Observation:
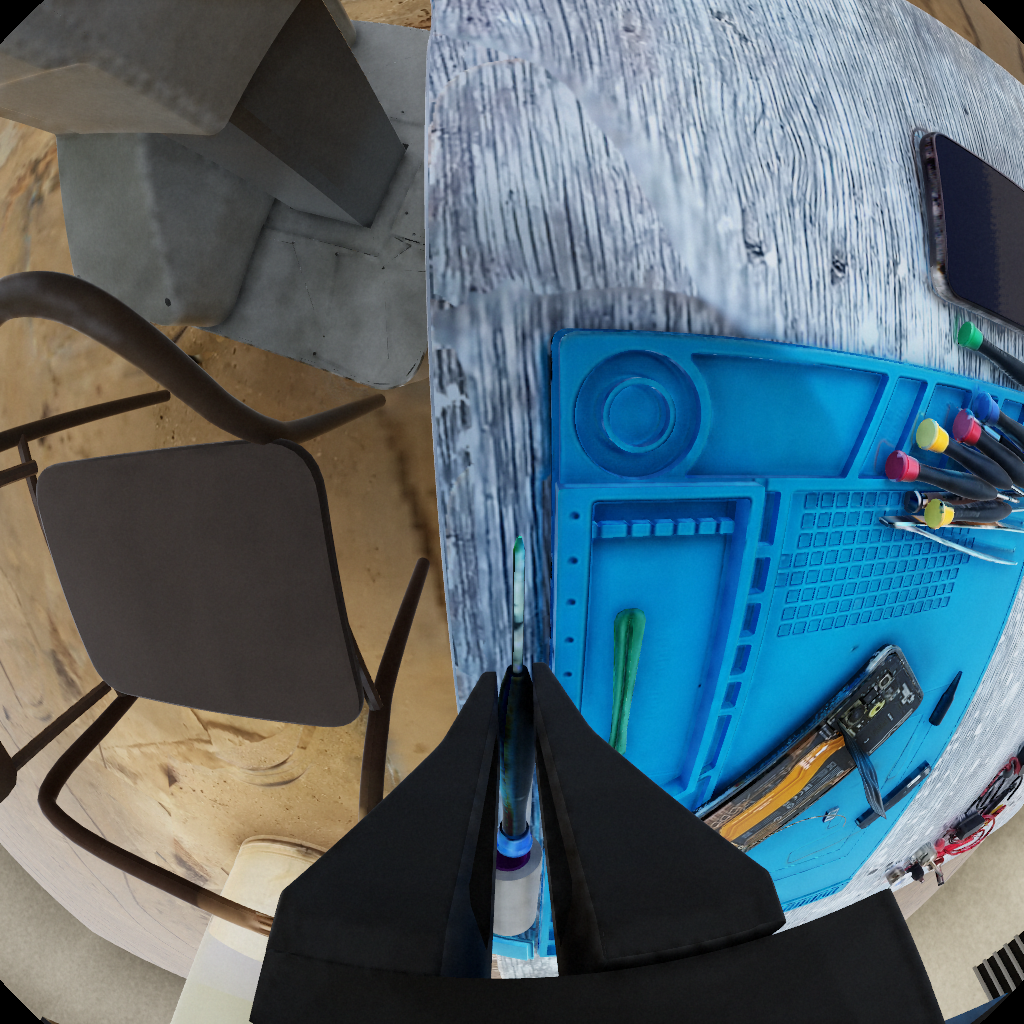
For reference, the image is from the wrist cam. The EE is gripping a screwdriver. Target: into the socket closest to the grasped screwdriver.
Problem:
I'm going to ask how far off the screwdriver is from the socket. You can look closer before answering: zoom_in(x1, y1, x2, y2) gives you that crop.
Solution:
zoom_in(460, 750, 620, 910)
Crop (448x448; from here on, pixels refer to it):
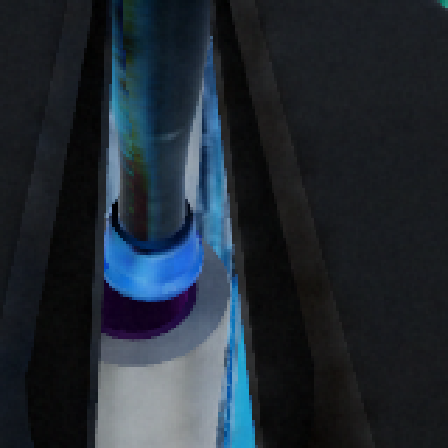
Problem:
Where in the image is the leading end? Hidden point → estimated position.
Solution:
[150, 260]
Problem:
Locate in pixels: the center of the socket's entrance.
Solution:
[133, 288]
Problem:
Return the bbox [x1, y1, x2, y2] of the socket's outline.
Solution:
[78, 245, 188, 332]
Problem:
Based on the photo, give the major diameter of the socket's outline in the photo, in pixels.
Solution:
110 px
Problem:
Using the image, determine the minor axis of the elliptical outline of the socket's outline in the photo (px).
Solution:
86 px
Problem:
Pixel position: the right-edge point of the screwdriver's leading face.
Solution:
[202, 260]
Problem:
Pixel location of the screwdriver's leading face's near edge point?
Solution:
[150, 304]
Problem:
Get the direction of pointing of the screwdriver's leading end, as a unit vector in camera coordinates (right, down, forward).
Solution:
[-0.01, 0.92, 0.39]
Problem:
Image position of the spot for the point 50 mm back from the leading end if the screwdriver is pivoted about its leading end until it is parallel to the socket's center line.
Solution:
[153, 4]
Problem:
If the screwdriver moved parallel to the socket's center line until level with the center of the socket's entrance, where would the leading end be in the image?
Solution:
[150, 289]
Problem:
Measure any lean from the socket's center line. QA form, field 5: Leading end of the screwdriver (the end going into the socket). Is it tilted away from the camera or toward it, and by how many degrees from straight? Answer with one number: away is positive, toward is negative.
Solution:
5°
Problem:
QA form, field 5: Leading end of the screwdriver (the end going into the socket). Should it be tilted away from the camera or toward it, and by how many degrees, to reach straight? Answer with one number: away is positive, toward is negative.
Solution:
-5°
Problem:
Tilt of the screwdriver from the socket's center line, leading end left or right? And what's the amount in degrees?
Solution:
0°
